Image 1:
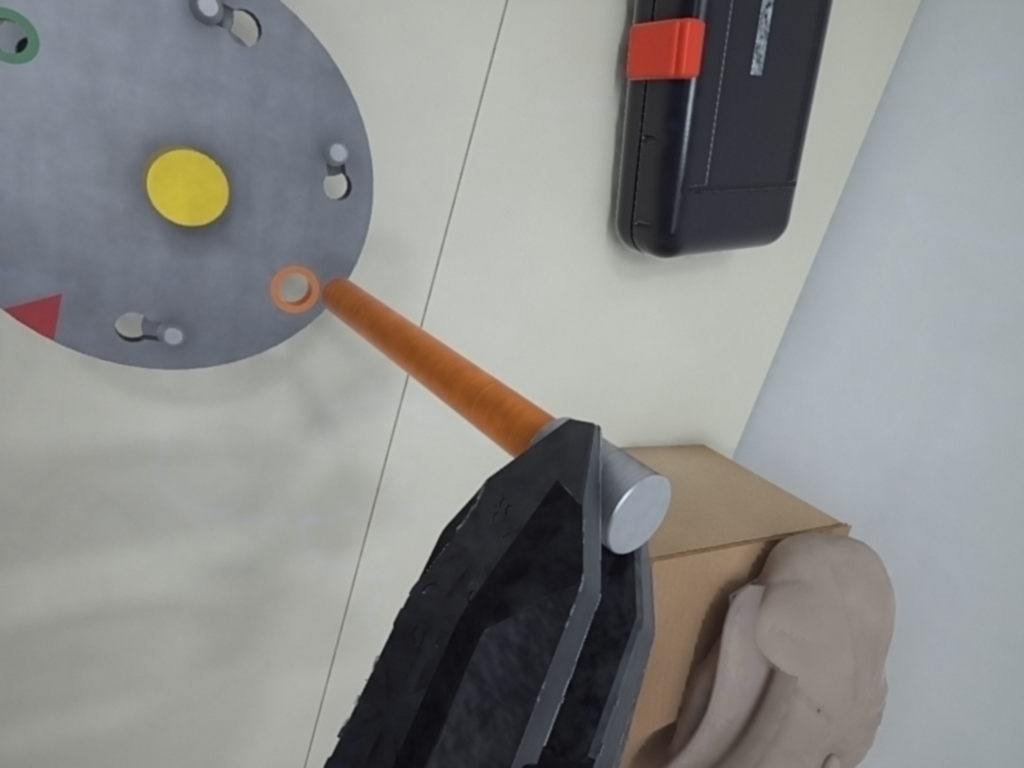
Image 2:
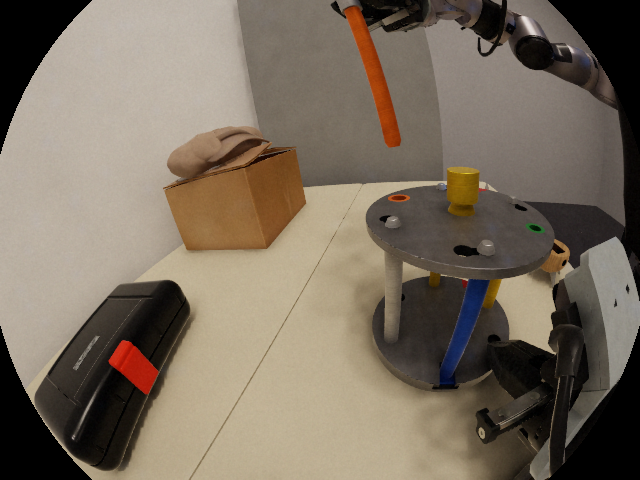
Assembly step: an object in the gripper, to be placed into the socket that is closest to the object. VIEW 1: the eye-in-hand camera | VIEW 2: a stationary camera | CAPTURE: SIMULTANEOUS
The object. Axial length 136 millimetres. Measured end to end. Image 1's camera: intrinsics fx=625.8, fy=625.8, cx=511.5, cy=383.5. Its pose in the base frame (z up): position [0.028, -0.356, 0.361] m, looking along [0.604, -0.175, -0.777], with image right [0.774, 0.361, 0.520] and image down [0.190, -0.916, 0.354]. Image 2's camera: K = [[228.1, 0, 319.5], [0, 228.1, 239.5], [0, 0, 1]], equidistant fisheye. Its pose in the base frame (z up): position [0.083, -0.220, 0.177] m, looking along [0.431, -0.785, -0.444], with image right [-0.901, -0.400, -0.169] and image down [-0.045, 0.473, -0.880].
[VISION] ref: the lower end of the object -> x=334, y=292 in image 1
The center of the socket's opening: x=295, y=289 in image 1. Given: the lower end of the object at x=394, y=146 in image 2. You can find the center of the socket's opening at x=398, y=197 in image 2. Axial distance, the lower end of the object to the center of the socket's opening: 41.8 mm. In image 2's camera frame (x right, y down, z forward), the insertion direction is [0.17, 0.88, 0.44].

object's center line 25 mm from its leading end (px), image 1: x=368, y=316
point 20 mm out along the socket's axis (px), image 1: x=309, y=302
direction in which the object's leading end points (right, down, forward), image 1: [-0.60, -0.39, 0.70]
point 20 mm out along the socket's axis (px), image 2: x=397, y=173
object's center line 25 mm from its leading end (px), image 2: x=386, y=112
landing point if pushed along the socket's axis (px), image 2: x=398, y=201
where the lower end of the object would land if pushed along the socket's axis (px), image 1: x=301, y=265
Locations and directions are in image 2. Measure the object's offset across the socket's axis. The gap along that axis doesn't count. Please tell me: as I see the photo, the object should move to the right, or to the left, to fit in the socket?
To the right
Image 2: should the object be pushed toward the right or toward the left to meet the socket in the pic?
toward the right
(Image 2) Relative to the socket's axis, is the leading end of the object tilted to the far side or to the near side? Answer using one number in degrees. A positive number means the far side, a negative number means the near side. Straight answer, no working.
-2.0
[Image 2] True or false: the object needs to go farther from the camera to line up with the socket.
True
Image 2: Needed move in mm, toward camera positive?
-9.5 mm
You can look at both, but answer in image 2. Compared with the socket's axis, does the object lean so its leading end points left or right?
right
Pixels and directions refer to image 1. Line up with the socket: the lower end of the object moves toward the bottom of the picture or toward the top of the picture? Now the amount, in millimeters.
down, 8.8 mm
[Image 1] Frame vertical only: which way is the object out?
Toward the top
